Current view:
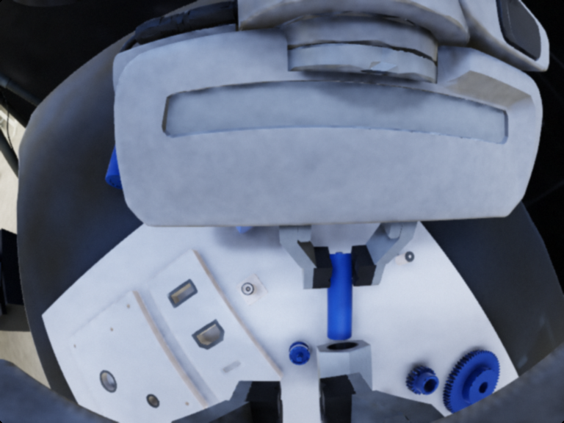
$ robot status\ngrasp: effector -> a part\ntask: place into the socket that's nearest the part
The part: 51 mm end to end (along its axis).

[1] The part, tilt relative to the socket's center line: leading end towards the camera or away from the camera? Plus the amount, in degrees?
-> 8° away

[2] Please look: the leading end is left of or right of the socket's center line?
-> Left

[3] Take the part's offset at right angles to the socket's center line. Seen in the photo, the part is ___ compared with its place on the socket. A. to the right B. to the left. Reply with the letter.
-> B

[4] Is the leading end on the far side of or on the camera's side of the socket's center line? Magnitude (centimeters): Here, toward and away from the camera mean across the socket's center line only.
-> Hard to tell from this view: somewhere between 0.2 cm to the camera's side and 0.9 cm to the far side. A closer look or another angle would help.

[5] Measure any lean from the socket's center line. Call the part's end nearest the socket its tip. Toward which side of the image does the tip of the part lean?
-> Left

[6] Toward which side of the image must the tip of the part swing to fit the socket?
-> Right

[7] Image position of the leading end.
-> (339, 336)

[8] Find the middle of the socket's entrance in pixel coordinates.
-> (342, 345)

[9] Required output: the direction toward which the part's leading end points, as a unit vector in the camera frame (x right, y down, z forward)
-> [0.01, 0.98, -0.18]

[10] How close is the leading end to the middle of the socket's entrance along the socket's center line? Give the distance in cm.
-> 0.4 cm

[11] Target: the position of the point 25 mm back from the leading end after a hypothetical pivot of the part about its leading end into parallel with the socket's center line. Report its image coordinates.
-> (336, 295)

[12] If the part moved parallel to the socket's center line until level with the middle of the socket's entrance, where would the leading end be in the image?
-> (339, 343)
